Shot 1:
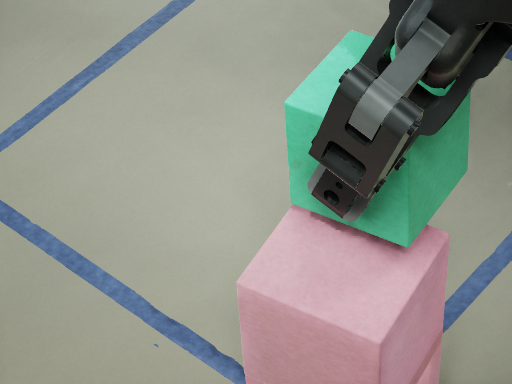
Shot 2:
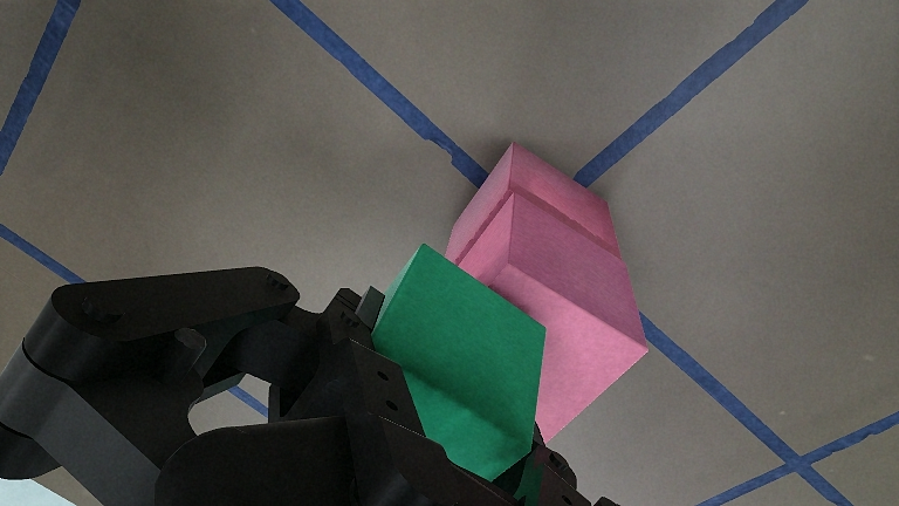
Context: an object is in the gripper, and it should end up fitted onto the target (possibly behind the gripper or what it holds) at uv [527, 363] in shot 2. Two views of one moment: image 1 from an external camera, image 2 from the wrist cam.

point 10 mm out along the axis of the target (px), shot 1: (344, 239)
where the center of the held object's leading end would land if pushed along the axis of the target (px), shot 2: (446, 322)
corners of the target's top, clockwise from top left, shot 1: (310, 177), (451, 232), (381, 344), (234, 281)
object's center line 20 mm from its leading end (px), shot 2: (428, 372)
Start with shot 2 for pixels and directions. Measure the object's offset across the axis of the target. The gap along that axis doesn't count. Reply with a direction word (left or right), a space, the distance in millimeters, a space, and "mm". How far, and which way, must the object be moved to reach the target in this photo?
right 29.5 mm
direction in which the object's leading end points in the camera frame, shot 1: [0.06, 0.73, 0.68]
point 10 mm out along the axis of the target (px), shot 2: (527, 383)
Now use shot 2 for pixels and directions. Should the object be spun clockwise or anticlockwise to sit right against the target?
anticlockwise
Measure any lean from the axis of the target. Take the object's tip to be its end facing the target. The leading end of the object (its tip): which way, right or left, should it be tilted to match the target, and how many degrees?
Left, 5°
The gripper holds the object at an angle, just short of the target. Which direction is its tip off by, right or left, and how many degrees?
Right, 5 degrees
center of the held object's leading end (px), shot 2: (444, 331)
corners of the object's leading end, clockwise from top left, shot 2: (423, 241), (547, 327), (461, 407), (351, 335)
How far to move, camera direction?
13.4 mm away from the camera.
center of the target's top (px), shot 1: (344, 256)
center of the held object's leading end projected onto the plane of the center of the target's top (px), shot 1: (379, 196)
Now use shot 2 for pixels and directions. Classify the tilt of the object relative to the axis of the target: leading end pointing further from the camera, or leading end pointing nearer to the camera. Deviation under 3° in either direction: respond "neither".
neither
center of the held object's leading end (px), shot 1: (379, 187)
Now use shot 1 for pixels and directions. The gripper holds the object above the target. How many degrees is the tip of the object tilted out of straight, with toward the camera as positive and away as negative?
+5°
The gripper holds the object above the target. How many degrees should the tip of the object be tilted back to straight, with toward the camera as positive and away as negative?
-5°
